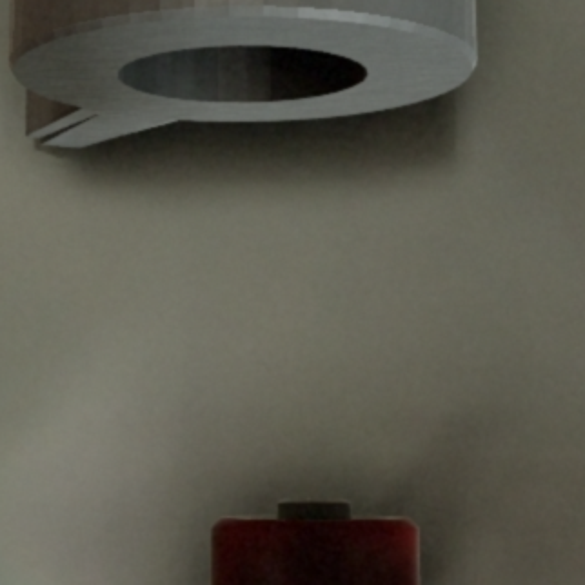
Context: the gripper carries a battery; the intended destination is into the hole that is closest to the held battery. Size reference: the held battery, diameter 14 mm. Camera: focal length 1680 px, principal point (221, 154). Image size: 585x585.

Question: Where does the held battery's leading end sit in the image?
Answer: (314, 499)
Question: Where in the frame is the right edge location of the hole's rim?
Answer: (367, 74)
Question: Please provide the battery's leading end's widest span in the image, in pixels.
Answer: 197 px
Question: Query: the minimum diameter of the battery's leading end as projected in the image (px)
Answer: 5 px
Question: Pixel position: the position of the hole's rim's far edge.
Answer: (244, 102)
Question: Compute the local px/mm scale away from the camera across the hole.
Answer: 3.2
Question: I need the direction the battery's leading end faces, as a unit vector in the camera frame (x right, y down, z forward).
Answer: [0.00, -0.98, 0.18]
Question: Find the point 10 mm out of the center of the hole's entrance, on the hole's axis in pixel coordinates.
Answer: (243, 213)
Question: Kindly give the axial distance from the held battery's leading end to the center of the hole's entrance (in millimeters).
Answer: 29.9 mm
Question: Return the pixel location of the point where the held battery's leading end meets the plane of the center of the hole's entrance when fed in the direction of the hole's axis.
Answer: (308, 69)
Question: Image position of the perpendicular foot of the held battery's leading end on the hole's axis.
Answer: (245, 499)
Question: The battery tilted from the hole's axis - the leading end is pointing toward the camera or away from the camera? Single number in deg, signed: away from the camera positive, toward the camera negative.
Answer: 0
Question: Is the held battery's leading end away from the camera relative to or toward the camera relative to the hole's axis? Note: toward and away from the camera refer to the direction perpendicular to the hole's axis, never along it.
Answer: Toward
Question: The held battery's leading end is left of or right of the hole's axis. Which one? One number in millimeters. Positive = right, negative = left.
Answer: +4.7
